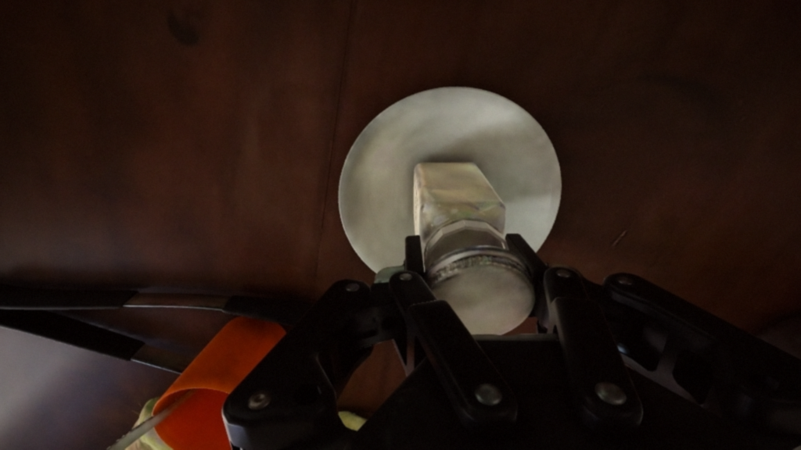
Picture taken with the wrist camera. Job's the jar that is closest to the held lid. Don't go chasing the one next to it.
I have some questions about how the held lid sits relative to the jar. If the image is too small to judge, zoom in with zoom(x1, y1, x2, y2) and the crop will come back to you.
zoom(400, 190, 570, 360)
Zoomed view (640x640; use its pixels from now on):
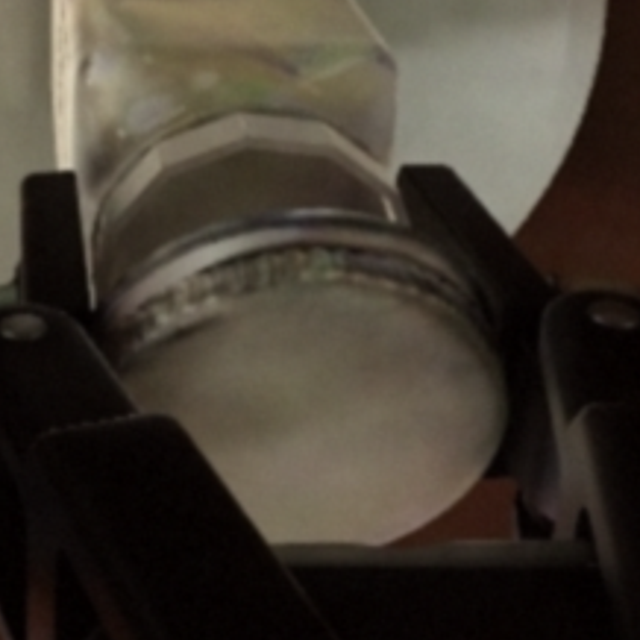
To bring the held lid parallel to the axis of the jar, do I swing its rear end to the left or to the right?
right
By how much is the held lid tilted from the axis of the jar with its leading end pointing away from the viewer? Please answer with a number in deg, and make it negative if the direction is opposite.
-9.8
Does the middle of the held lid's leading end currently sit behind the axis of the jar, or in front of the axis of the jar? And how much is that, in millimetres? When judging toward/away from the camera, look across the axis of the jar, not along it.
behind, 0.3 mm
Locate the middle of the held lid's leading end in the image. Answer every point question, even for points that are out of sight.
[280, 366]
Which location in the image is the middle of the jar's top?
[257, 283]
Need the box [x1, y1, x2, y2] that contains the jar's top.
[95, 137, 419, 416]
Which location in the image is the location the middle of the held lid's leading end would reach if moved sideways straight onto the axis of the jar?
[283, 363]
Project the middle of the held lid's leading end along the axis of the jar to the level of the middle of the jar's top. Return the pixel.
[255, 286]
